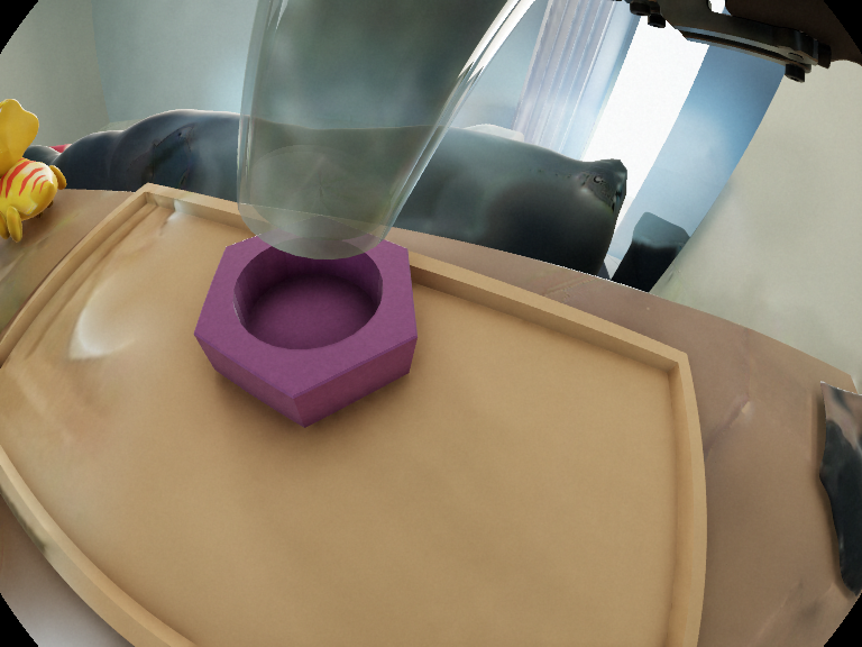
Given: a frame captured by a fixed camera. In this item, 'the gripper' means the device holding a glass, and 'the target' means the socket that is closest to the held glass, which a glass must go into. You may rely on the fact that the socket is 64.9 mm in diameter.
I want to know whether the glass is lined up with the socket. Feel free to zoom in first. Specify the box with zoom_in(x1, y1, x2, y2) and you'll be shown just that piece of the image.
zoom_in(150, 0, 650, 500)
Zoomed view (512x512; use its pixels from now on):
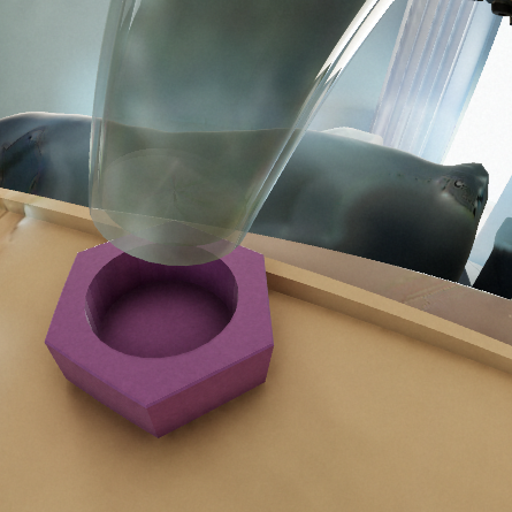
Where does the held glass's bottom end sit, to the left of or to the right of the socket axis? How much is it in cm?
0.69 cm right
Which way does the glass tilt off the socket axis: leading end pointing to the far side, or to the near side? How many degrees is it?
10 degrees to the far side
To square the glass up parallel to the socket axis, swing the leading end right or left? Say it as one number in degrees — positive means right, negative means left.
12
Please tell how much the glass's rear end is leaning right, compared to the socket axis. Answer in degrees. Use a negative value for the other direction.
12
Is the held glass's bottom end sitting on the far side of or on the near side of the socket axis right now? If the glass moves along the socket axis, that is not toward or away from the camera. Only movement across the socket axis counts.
Far side
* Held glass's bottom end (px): (171, 201)
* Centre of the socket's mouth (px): (160, 291)
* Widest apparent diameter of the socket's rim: 155 px
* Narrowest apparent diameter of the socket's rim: 114 px
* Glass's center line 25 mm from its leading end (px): (187, 144)
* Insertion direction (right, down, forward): [-0.17, 0.61, 0.77]
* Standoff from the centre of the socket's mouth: 3.72 cm
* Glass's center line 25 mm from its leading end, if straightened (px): (170, 138)
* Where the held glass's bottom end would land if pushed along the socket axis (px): (175, 275)
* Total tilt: 16 degrees
